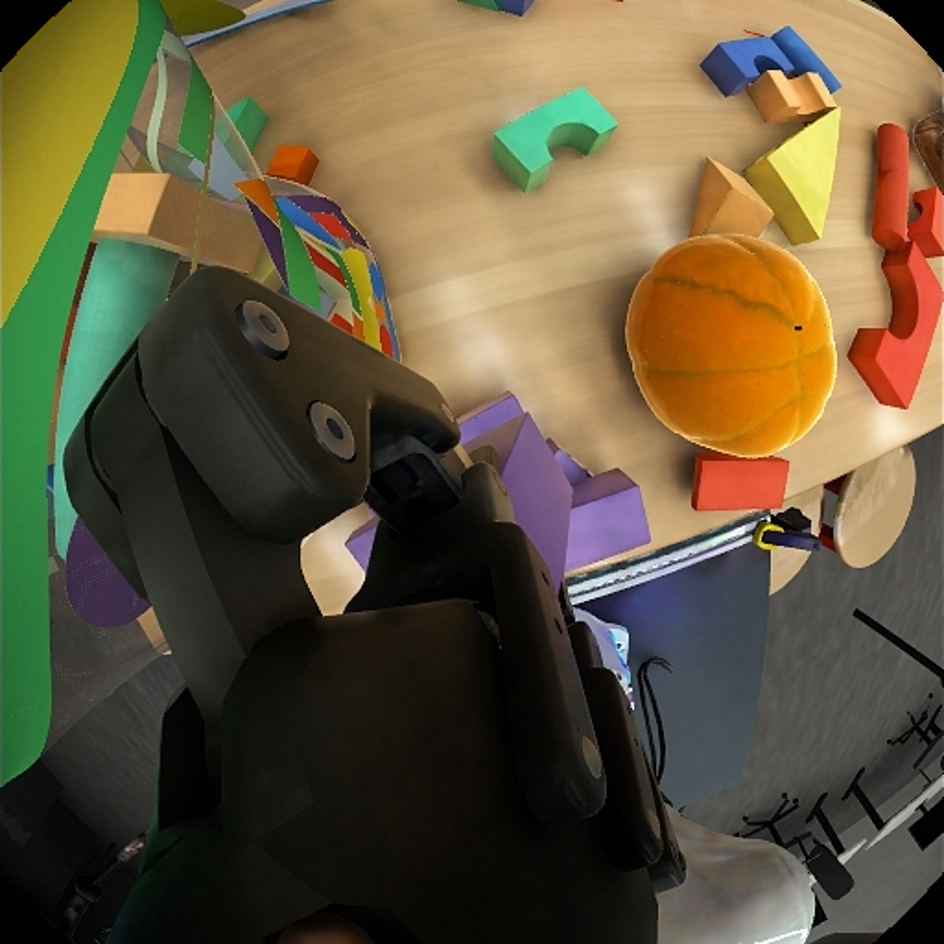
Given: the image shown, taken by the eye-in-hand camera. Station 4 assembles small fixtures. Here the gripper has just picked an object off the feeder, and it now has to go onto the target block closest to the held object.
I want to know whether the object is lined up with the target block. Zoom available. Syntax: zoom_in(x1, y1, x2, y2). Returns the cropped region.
zoom_in(350, 350, 630, 630)
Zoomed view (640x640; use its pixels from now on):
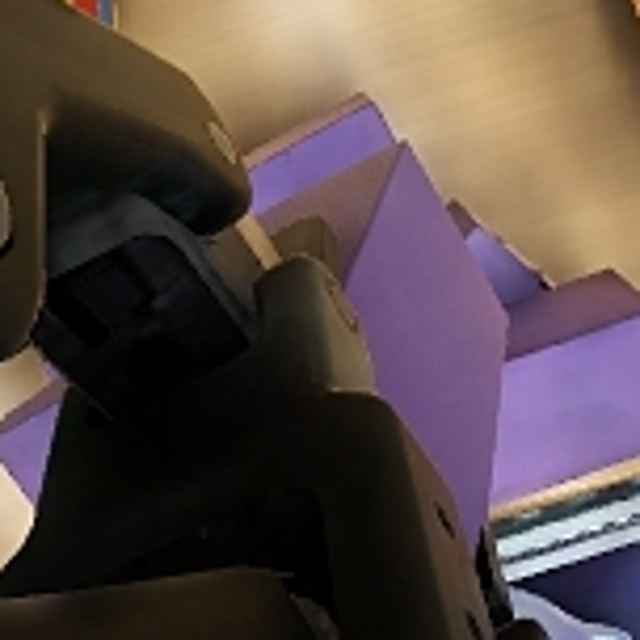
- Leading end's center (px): (275, 314)
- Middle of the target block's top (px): (281, 232)
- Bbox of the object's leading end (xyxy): [70, 136, 509, 454]
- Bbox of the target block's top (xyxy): [121, 97, 443, 359]
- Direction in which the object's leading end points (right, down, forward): [0.25, -0.43, 0.87]
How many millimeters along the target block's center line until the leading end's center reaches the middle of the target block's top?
Hard to tell when looking along the axis: probably 61 to 88 mm. A look from the side would help.
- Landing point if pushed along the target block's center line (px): (279, 221)
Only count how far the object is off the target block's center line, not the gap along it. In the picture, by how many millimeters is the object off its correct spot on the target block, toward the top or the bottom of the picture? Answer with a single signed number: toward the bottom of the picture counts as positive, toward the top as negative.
-2.8 mm
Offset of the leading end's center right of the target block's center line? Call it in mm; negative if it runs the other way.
-0.6
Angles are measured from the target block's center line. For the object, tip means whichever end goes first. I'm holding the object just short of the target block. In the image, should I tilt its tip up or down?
Down
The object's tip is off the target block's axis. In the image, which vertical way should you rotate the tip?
Down
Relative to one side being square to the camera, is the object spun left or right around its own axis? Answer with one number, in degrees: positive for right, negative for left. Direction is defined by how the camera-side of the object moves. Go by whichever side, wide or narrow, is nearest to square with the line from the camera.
32.5
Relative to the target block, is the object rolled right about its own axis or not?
No
